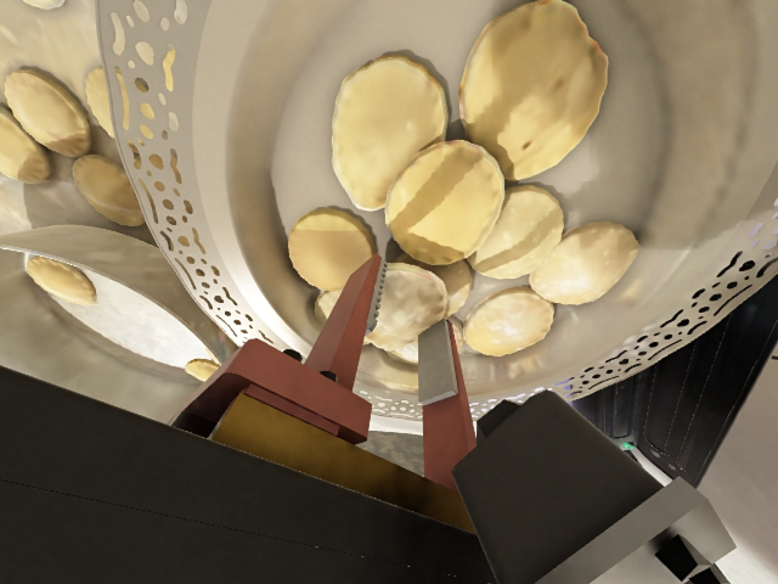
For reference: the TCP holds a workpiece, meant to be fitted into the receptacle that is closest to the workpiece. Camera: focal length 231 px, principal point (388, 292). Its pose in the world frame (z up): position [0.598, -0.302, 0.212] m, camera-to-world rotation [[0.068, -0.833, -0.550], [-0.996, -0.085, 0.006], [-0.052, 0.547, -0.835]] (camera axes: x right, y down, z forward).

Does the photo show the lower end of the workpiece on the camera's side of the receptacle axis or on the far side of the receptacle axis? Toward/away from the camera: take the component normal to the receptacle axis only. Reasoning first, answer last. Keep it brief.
Leading end at (395, 310), receptacle at (455, 249)
Gap along the axis ≈ 6.5 mm
Pushed straight in, it lands at (396, 303)
Its miss has a component of 43.8 px away from the camera
Scale that way ≈ 1.65 px/mm
Offset = 43.8 / 1.65 = 26.5 mm
Final answer: far side
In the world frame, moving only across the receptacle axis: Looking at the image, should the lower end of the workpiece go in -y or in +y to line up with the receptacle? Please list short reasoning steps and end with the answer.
Move right ≈ 34.4 mm, along [0.27, -0.96, 0.00]
Move away from the camera ≈ -26.6 mm, along [-0.96, -0.27, 0.00]
y: 34.4 × -0.96 + -26.6 × -0.27 = -25.8 mm
Final answer: -y
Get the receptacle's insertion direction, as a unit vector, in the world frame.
[0.00, 0.00, -1.00]
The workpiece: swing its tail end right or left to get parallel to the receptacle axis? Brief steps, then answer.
Leading end at (395, 310)
10 mm back along its center line: (397, 321)
If it were straight, that would be at (395, 322)
The difference has a component of 1.7 px right
At about 1.95 px/mm, that's 1.7 / 1.95 = 0.9 mm
Its tail end leans asin(0.9 / 10) = 5° that way, so its leading end points left
Final answer: left
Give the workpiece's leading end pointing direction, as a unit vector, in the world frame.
[-0.03, 0.08, -1.00]
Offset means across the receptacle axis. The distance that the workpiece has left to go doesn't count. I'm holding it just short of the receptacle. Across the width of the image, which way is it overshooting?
To the left.
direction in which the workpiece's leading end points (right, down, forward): [-0.03, -0.53, 0.85]
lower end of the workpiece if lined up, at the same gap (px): (458, 254)
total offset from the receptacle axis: 43.5 mm
